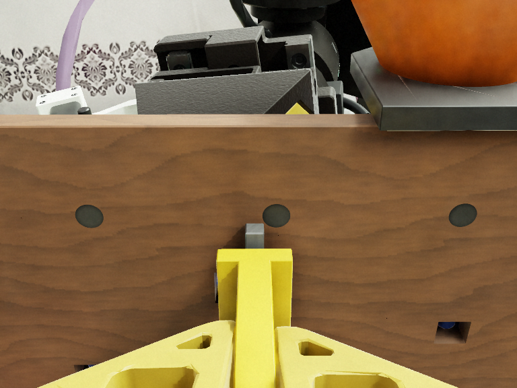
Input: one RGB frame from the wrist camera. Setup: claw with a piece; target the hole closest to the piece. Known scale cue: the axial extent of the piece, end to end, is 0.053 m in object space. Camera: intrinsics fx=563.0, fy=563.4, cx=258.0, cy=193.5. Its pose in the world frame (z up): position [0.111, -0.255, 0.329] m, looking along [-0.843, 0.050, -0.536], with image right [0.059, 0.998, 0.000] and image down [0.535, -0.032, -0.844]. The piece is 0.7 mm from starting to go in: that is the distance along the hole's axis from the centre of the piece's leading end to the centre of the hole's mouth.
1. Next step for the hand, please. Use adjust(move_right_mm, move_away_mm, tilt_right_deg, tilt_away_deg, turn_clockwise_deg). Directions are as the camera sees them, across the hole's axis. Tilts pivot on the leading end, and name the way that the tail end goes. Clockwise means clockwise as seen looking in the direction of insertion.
adjust(-0.3, 10.6, 0, 1, 0)
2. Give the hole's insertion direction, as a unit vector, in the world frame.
[-1.00, 0.05, -0.02]
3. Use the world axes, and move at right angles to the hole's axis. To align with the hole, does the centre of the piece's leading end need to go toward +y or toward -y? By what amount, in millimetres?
0 mm
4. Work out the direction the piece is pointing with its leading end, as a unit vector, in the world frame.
[-1.00, 0.05, -0.04]
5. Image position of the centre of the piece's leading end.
[254, 252]
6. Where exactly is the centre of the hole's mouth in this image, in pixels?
[253, 287]
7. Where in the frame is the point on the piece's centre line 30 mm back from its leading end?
[255, 354]
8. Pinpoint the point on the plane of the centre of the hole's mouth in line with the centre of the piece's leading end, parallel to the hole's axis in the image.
[254, 251]
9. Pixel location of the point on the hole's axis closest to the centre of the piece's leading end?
[253, 289]
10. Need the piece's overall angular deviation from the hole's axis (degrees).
0.8°
